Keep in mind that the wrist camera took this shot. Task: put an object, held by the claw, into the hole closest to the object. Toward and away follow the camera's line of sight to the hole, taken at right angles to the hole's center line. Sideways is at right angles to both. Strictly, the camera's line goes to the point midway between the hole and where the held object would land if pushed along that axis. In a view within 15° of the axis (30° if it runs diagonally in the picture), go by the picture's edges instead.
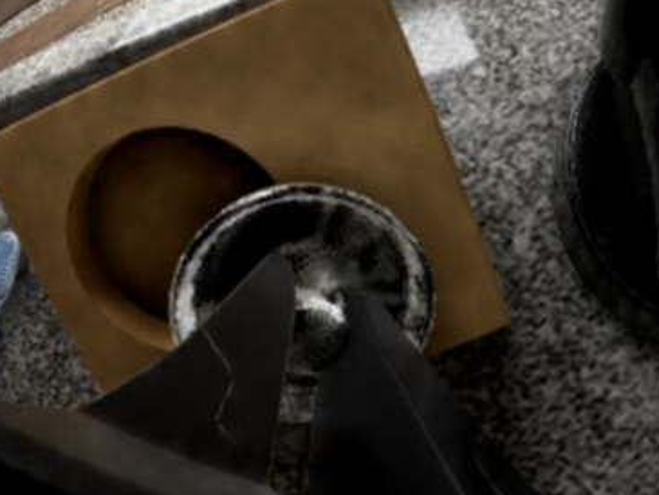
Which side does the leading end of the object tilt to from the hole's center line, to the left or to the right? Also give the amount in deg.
left, 8°
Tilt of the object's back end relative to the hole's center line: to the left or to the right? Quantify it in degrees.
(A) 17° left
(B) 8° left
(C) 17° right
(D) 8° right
D
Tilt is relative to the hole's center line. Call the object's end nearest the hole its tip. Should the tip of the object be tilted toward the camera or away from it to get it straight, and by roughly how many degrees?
Toward the camera, 5°
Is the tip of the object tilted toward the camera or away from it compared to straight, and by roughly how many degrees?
Away from the camera, 5°
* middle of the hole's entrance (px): (176, 248)
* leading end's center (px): (301, 296)
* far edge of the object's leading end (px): (253, 387)
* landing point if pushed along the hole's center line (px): (303, 284)
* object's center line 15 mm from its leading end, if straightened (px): (292, 338)
